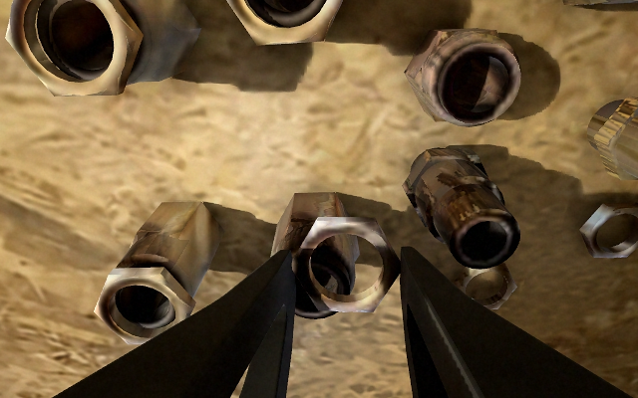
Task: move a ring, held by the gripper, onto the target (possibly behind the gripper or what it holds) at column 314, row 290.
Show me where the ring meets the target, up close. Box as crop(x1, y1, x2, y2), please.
crop(250, 110, 530, 390)
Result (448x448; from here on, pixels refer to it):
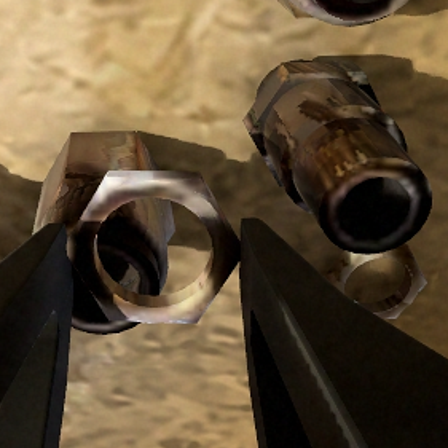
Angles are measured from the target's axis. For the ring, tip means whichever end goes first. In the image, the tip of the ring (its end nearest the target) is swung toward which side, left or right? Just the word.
right
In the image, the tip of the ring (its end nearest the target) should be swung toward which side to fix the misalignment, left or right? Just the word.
left
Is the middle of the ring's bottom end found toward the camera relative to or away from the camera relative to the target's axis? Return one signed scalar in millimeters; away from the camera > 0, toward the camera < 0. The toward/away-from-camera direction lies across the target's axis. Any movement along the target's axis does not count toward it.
-13.5
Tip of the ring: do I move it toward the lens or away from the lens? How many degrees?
Toward the lens, 9°
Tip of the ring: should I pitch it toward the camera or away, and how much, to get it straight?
Toward, 9°
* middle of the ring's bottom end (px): (153, 243)
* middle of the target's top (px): (102, 289)
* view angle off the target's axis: 37°
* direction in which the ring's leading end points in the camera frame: [0.08, -0.26, 0.96]
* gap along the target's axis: 6.4 mm
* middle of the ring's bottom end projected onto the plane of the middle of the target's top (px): (151, 223)
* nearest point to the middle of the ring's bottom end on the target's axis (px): (102, 311)
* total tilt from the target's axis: 10°
